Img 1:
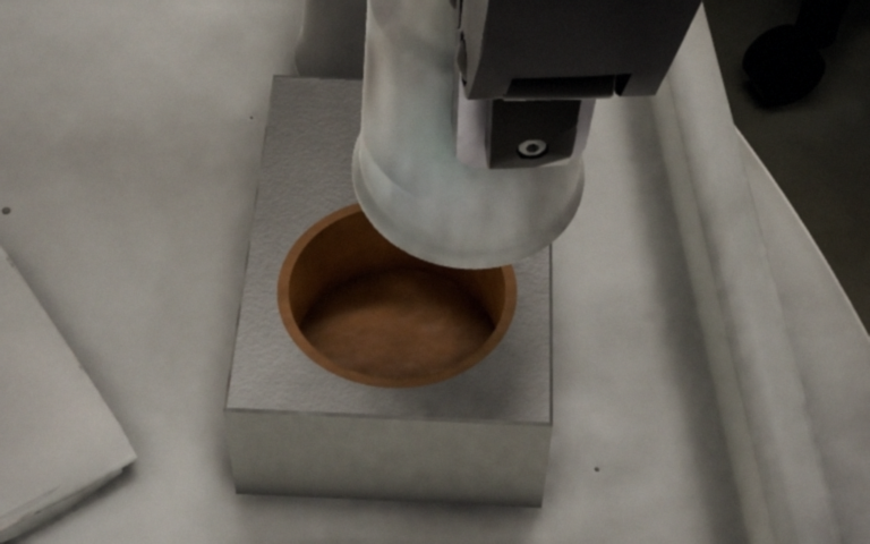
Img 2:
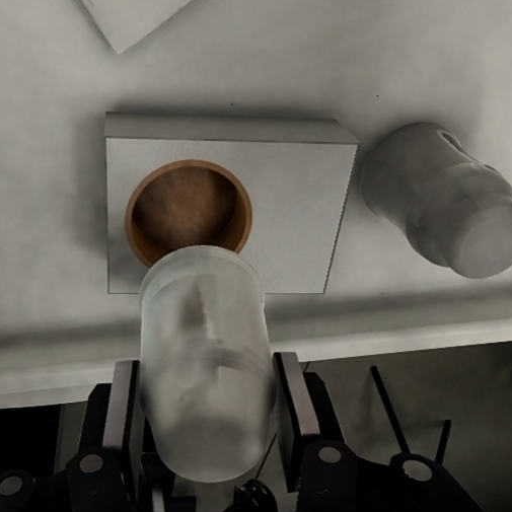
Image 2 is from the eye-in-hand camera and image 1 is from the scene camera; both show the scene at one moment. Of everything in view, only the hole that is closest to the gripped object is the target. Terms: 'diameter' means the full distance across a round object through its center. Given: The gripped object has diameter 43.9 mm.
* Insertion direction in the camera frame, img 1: [-0.02, 0.62, 0.79]
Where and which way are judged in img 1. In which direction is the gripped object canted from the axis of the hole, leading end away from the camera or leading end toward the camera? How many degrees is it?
5° away
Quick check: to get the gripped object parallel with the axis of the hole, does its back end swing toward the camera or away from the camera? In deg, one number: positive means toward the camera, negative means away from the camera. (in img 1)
-5
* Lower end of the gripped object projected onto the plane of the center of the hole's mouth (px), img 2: [191, 254]
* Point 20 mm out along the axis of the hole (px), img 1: [397, 226]
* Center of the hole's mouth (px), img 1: [397, 288]
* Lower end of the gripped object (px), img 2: [201, 299]
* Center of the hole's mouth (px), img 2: [189, 223]
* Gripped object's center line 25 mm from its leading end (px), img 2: [204, 343]
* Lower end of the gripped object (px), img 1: [467, 175]
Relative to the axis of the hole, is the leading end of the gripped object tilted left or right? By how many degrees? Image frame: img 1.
2° left
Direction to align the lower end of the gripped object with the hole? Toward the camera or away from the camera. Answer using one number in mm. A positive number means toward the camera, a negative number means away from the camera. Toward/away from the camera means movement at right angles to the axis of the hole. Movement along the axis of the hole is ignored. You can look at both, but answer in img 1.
1
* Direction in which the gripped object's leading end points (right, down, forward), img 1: [-0.05, 0.55, 0.83]
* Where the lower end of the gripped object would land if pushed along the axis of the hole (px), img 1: [462, 284]
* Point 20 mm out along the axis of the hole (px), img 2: [194, 247]
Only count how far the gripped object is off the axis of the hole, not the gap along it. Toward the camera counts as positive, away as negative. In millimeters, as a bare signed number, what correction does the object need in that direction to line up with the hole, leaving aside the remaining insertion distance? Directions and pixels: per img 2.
13
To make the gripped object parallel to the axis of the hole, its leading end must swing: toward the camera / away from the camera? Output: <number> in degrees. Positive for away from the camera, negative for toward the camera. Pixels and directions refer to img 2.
1
